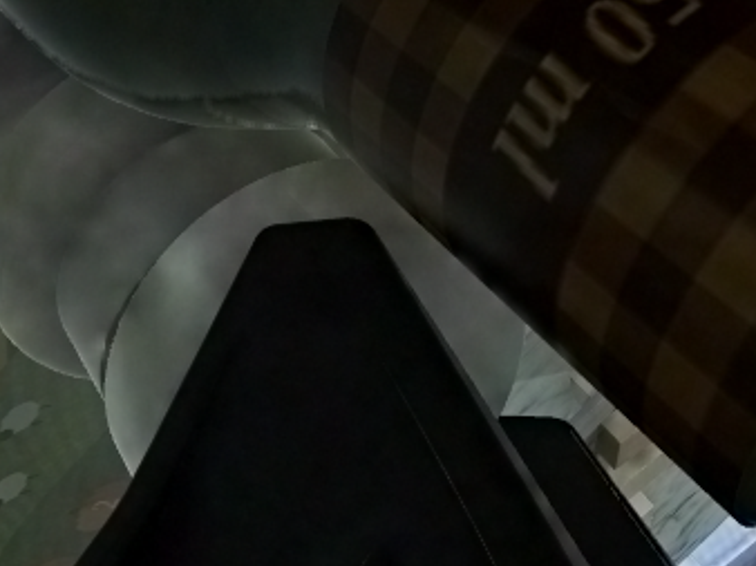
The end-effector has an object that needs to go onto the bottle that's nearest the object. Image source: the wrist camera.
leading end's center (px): (296, 334)
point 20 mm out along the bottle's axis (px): (351, 437)
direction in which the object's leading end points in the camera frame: [-0.53, -0.40, 0.75]
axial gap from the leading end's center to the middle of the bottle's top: 5 mm
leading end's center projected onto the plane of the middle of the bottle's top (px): (275, 307)
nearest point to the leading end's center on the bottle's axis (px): (282, 344)

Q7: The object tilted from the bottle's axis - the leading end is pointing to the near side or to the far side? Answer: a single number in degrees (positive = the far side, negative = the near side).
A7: 9

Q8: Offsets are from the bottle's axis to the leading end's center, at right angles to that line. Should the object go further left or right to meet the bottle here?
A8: left

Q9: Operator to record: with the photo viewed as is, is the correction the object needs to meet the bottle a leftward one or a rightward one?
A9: Leftward
